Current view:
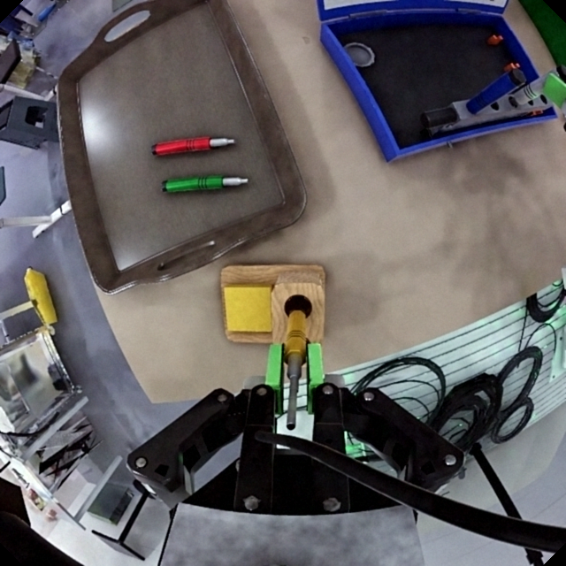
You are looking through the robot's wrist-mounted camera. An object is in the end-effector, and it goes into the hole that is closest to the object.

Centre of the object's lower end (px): [297, 314]
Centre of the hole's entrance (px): [298, 307]
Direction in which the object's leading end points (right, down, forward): [0.07, -0.24, 0.97]
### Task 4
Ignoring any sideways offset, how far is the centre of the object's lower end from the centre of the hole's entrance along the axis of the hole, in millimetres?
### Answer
Hard to tell at this size: about 0 to 15 mm. A closer look would settle it.
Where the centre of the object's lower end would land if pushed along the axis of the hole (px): [297, 311]
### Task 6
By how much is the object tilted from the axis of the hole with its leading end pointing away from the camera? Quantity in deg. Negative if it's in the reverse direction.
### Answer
-1
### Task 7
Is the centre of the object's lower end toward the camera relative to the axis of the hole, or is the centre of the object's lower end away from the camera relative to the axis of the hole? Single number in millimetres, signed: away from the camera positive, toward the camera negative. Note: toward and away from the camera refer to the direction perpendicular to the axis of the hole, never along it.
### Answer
3.7
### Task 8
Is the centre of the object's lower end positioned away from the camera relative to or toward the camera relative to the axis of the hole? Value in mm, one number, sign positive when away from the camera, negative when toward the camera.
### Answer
3.7
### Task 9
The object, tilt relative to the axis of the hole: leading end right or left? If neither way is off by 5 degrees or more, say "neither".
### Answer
neither
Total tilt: 1 degree
